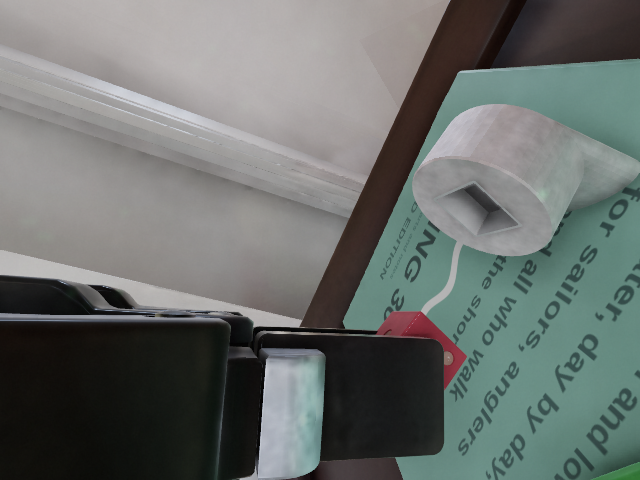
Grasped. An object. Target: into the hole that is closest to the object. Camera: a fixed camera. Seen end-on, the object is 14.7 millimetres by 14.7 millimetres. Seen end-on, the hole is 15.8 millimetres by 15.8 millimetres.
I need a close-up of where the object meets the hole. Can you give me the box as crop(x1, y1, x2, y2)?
crop(350, 160, 630, 440)
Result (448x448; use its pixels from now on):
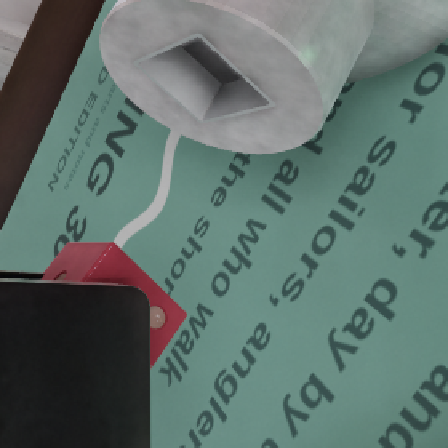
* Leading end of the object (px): [124, 274]
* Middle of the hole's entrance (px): [199, 82]
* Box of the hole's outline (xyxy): [137, 36, 271, 121]
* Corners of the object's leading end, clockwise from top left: [67, 240], [113, 240], [190, 314], [133, 304]
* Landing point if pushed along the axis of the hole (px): [225, 102]
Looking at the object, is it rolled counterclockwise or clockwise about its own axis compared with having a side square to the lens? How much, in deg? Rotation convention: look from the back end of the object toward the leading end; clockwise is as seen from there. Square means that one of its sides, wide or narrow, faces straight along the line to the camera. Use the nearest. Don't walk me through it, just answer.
Clockwise, 24°
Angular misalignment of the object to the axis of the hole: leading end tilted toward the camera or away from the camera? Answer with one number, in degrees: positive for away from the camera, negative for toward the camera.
1
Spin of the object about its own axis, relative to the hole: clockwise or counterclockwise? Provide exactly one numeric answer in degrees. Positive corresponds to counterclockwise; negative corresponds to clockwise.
3
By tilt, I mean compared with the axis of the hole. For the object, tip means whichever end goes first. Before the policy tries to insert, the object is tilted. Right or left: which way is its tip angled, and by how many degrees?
Right, 5 degrees
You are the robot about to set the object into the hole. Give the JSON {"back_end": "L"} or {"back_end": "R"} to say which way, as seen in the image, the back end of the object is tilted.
{"back_end": "L"}
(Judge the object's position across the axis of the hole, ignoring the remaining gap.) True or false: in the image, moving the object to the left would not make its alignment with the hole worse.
True
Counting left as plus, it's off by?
-5 mm
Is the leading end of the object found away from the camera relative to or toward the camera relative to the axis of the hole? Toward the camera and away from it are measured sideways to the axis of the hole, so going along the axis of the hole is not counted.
Away
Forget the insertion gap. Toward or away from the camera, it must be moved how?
Toward the camera
